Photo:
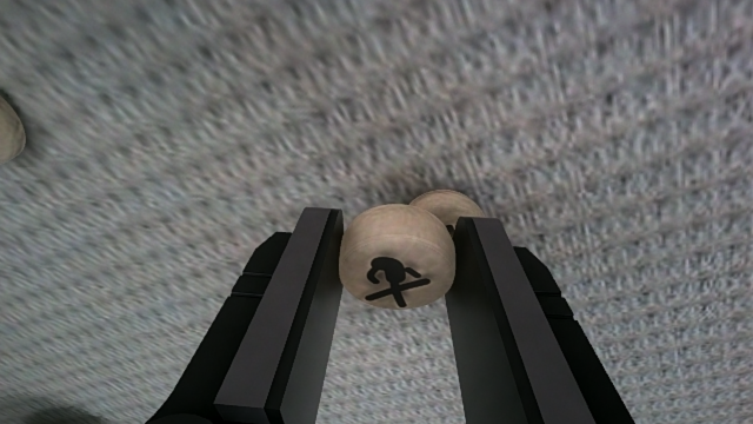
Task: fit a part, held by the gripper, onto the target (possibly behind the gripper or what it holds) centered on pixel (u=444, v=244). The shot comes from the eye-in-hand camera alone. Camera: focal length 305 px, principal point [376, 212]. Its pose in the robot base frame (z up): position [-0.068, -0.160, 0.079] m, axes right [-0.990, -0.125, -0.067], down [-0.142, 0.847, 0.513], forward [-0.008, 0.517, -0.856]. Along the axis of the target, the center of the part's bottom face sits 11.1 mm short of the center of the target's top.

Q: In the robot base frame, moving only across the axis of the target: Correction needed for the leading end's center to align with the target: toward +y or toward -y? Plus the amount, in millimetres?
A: 7.0 mm +y
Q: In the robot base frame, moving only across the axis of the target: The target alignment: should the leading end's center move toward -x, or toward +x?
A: -x
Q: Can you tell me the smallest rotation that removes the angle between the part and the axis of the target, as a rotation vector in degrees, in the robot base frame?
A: [10, 1, 0]
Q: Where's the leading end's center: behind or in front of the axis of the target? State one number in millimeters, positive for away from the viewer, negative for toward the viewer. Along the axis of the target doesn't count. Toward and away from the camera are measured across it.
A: -10.7
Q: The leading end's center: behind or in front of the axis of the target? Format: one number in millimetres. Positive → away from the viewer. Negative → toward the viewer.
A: -10.7
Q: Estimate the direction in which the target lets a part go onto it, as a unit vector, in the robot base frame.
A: [0.00, 0.00, -1.00]
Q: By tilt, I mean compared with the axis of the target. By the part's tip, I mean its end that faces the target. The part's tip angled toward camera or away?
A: toward
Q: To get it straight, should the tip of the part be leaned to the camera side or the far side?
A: Lean it 10° to the far side.
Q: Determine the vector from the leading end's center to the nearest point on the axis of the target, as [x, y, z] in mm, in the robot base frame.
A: [-14.1, 7.0, 0.0]
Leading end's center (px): [396, 241]
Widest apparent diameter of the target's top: 89 px
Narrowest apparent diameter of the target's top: 69 px
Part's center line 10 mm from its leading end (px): [395, 277]
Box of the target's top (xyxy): [401, 207, 489, 277]
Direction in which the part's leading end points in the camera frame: [0.06, -0.65, 0.75]
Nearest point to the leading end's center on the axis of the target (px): [450, 272]
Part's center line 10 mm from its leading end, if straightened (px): [396, 271]
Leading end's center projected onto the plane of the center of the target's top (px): [397, 215]
